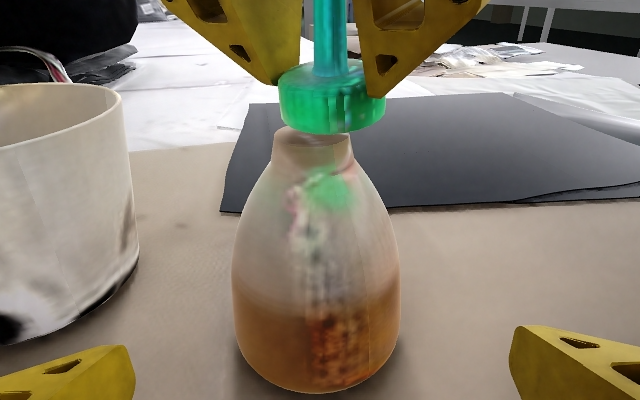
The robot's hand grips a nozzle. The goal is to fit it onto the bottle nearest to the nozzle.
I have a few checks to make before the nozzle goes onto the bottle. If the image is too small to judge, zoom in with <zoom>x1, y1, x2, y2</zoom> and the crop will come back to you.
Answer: <zoom>240, 0, 490, 250</zoom>
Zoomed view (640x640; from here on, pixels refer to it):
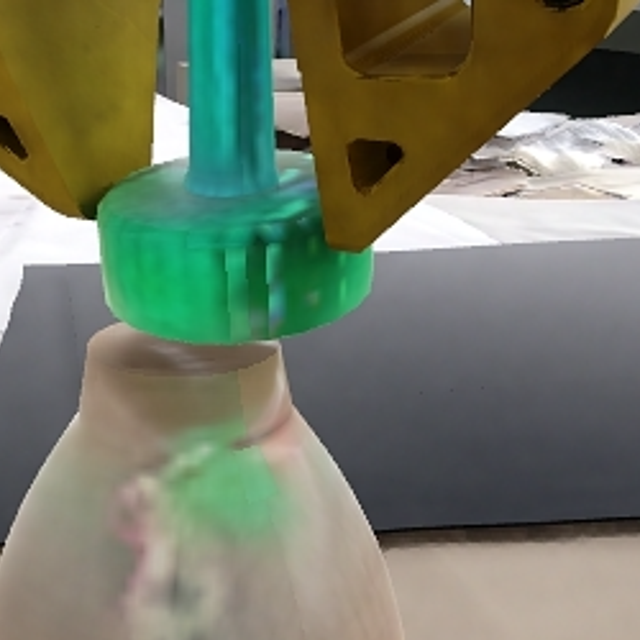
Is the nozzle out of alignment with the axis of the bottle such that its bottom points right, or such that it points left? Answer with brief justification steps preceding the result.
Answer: Bottom at [238, 289]
20 mm back along its center line: [227, 116]
If it were straight, that would be at [239, 111]
The difference has a component of 11.9 px left
At about 9.11 px/mm, that's 11.9 / 9.11 = 1.3 mm
Its top leans asin(1.3 / 20) = 4° that way, so its bottom points right
So: right
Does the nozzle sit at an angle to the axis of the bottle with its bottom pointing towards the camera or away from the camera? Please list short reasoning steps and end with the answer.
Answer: Bottom at [238, 289]
20 mm back along its center line: [227, 116]
If it were straight, that would be at [239, 111]
The difference has a component of 2.7 px towards the camera
At about 1.26 px/mm, that's 2.7 / 1.26 = 2.1 mm
Its top leans asin(2.1 / 20) = 6° that way, so its bottom points away from the camera
So: away
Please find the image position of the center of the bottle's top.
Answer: [183, 341]
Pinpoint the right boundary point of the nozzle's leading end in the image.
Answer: [371, 279]
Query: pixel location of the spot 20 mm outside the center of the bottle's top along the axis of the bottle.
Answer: [180, 175]
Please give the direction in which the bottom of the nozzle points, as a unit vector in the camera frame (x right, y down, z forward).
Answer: [0.08, 0.81, 0.58]
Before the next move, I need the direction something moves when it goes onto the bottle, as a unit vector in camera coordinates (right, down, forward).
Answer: [0.01, 0.87, 0.49]
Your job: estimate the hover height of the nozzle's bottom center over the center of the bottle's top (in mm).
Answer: 6.9 mm
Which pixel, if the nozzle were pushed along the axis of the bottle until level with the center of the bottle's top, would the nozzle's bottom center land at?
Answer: [237, 344]
